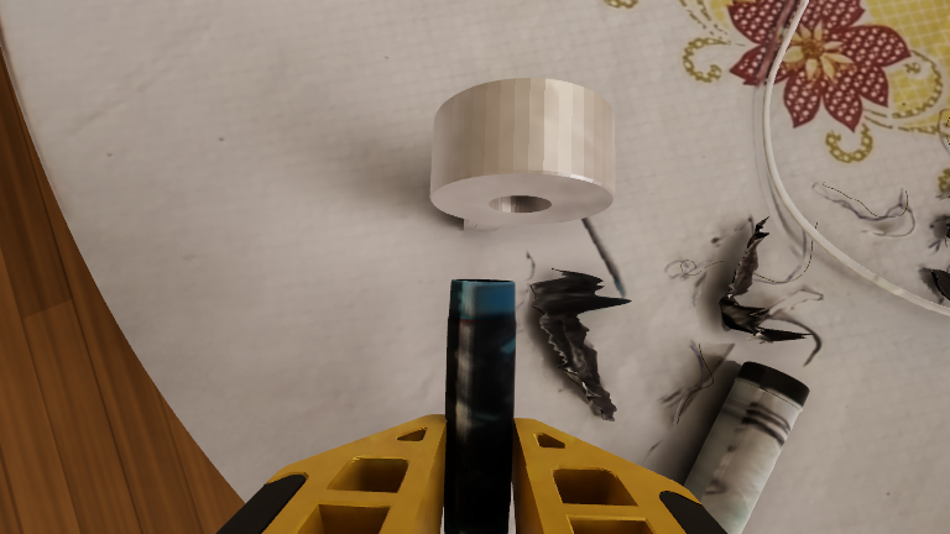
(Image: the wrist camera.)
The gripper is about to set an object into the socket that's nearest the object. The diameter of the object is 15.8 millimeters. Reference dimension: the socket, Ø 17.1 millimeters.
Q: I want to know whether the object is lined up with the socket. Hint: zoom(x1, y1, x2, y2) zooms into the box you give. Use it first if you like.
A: zoom(210, 14, 730, 534)
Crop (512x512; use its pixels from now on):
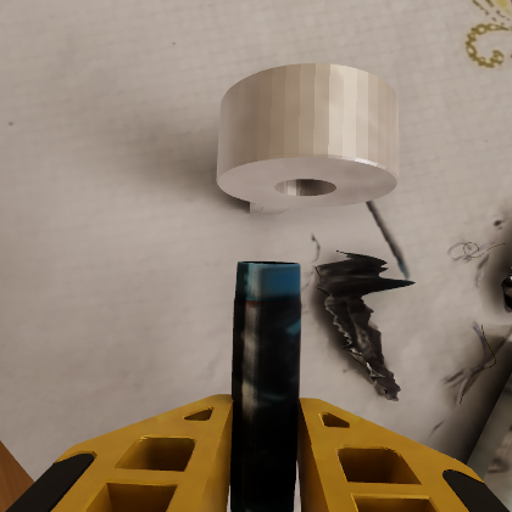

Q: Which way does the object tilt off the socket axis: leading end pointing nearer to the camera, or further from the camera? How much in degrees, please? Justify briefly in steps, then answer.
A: If it were straight, the object would be seen about 85° from end-on
It's seen about 93° from end-on
Its back end leans 93 - 85 = 8° further from the camera, so its leading end points nearer to the camera
So: 8 deg nearer

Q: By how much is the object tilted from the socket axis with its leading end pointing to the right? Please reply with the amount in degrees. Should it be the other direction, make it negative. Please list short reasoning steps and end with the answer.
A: Leading end at [269, 262]
50 mm back along its center line: [262, 475]
If it were straight, that would be at [261, 491]
The difference has a component of 0.0 px to the left
At about 4.43 px/mm, that's 0.0 / 4.43 = 0.0 mm
Its back end leans asin(0.0 / 50) = 0° that way
So: 0

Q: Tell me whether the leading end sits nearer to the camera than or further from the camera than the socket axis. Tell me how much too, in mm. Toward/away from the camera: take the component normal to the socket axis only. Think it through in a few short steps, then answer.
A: Leading end at [269, 262], socket at [305, 188]
Gap along the axis ≈ 22.2 mm
Pushed straight in, it lands at [272, 170]
Its miss has a component of 17.3 px nearer to the camera
Scale that way ≈ 1.16 px/mm
Offset = 17.3 / 1.16 = 14.9 mm
So: 14.9 mm nearer

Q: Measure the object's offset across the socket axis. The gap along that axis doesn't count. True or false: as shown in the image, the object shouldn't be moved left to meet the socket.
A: True

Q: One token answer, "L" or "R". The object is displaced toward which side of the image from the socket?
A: L

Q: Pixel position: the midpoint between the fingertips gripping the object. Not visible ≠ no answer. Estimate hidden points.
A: [264, 412]

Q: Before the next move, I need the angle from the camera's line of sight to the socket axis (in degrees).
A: 74

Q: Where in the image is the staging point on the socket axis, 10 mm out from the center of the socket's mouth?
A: [304, 223]

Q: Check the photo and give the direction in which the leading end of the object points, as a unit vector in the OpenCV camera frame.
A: [0.03, -1.00, -0.01]

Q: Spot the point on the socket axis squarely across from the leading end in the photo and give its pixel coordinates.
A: [303, 268]

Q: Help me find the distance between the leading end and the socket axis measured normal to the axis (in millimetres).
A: 17.2
